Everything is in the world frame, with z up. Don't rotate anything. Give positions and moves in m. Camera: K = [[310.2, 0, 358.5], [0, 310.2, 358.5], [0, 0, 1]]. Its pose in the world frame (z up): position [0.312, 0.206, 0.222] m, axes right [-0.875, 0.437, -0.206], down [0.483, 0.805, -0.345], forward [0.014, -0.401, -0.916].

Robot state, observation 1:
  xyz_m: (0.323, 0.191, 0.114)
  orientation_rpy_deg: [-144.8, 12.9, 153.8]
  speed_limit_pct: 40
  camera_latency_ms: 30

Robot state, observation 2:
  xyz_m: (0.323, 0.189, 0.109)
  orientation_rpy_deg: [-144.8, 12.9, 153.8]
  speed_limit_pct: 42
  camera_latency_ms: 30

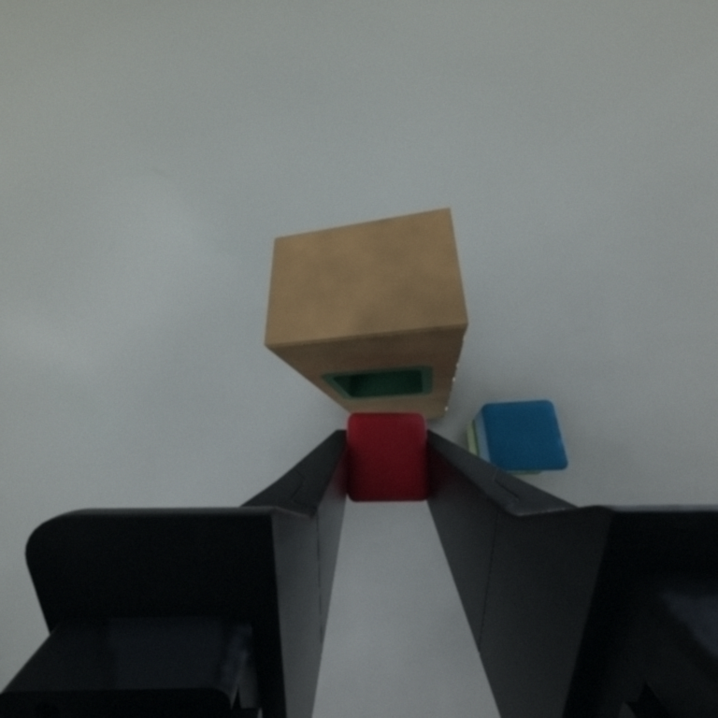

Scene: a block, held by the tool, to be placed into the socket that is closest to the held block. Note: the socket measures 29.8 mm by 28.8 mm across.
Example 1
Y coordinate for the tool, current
0.189 m
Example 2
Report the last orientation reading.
[-144.8, 12.9, 153.8]
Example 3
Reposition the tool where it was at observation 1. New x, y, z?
(0.323, 0.191, 0.114)
